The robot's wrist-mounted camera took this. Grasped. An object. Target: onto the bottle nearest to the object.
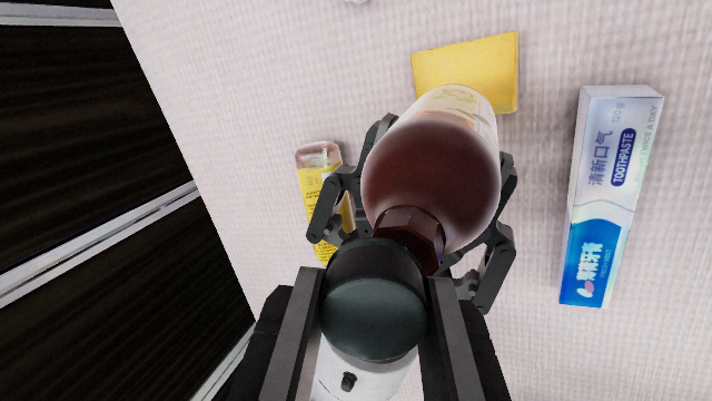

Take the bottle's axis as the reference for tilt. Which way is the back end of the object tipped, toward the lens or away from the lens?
Toward the lens
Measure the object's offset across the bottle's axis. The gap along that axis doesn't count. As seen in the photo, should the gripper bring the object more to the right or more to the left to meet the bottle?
It should bring it more to the right.
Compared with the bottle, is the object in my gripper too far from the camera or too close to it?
It's too far from the camera.
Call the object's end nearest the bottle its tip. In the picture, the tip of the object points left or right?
left
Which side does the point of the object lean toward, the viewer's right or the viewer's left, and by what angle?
The viewer's left, 14°
